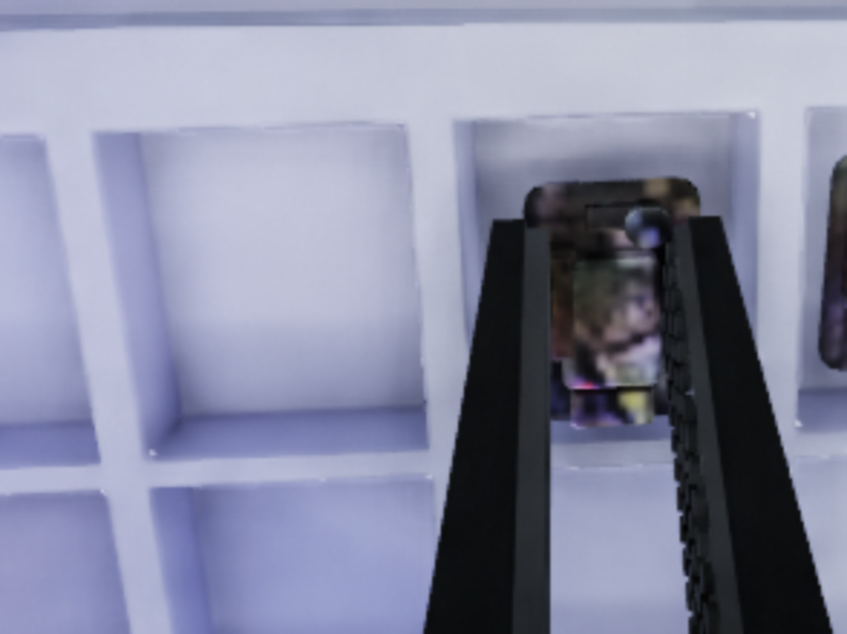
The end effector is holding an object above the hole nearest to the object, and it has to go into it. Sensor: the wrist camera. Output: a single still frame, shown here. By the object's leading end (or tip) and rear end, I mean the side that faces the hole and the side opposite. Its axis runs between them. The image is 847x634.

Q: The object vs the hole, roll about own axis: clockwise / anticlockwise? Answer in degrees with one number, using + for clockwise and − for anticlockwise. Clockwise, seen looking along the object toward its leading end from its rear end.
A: -1

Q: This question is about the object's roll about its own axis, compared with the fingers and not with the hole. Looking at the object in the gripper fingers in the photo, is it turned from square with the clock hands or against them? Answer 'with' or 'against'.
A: against

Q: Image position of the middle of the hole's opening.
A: (611, 285)

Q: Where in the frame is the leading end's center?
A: (614, 301)

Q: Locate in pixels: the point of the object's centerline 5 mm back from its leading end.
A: (617, 316)

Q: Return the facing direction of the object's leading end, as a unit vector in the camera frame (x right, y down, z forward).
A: [-0.04, -0.33, 0.94]

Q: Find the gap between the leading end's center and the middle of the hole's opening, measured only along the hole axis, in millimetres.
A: 6.8 mm

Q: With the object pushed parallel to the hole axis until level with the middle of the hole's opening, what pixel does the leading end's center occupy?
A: (611, 286)
